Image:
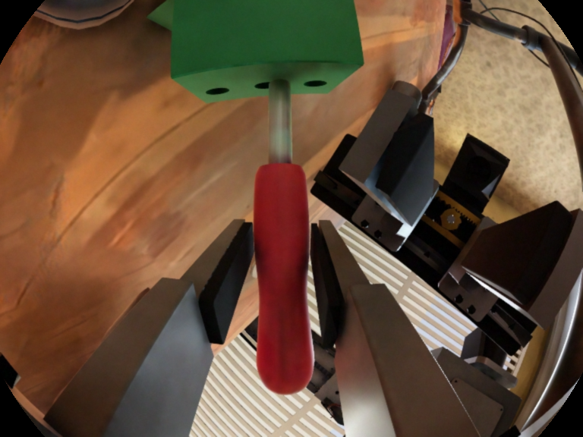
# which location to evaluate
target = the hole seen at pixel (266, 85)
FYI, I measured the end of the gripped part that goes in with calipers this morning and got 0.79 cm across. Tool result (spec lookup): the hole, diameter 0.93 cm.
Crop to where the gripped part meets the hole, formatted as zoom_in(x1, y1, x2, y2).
zoom_in(220, 20, 360, 160)
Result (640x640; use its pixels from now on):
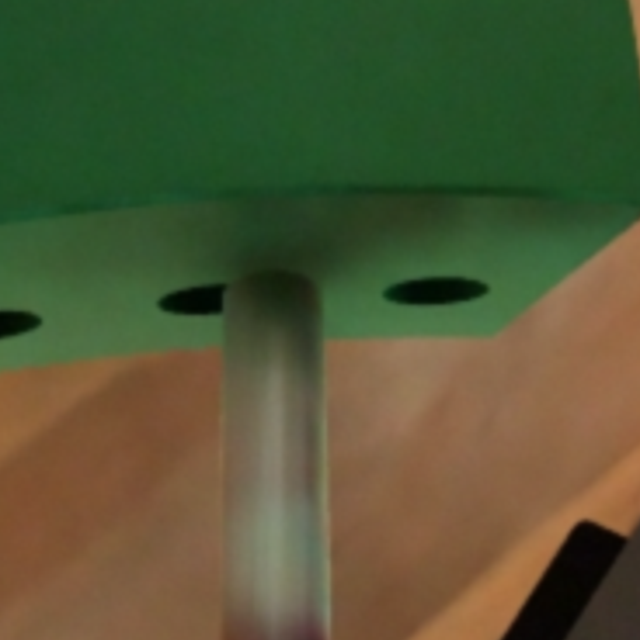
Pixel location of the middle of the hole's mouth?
[212, 300]
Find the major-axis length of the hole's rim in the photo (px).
111
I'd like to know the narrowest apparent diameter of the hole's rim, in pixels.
29
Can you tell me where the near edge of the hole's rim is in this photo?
[209, 285]
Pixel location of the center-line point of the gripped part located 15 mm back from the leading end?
[273, 463]
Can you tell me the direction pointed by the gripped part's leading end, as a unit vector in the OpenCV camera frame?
[-0.02, -1.00, -0.03]
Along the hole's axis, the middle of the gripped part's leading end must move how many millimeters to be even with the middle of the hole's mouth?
1.9 mm
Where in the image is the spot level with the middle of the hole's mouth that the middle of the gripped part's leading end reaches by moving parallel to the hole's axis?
[271, 271]
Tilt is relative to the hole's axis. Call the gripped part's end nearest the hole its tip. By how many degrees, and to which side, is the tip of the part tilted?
4° to the right
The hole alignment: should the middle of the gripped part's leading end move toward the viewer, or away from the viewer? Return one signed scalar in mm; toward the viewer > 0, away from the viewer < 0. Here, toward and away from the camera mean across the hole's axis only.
-7.1
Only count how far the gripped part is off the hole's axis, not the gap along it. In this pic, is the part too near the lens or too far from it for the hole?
Too near
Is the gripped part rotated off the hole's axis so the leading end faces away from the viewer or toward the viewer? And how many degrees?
16° away
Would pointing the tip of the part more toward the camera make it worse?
No
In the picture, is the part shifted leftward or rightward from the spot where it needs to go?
It's shifted rightward.
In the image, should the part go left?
Yes
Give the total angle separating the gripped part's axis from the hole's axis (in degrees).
17
